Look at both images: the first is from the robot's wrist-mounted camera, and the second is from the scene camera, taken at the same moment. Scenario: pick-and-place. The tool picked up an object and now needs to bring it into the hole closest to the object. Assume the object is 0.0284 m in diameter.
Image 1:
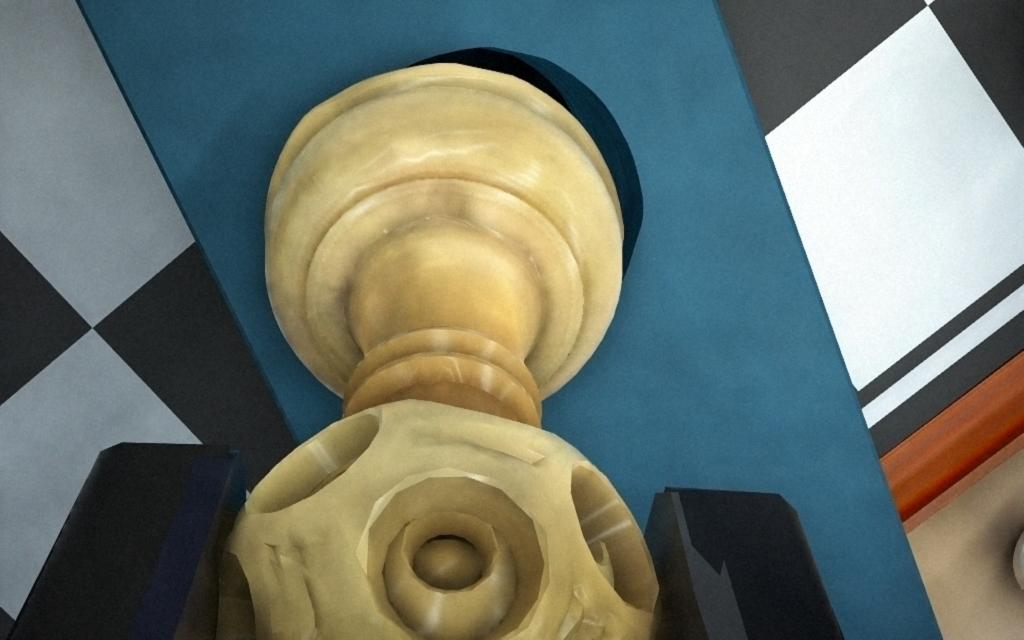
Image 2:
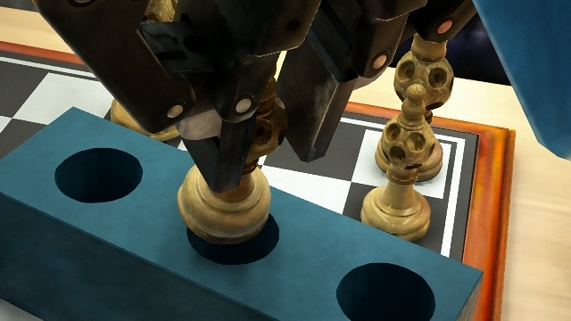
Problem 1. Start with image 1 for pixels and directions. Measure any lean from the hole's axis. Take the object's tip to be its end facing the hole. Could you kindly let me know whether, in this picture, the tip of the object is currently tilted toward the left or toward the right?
The tip is tilted toward the right.

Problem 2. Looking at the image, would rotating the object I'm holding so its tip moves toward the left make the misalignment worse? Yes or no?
No

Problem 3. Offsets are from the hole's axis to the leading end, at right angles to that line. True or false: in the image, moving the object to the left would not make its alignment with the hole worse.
False

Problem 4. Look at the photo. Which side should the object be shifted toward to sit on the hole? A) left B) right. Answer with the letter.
B

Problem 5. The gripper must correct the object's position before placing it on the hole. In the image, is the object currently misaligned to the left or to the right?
To the left

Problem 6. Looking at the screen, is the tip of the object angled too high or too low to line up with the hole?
Too high

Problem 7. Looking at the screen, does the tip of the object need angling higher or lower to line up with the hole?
Lower

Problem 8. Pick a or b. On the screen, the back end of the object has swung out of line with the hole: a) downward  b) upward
a
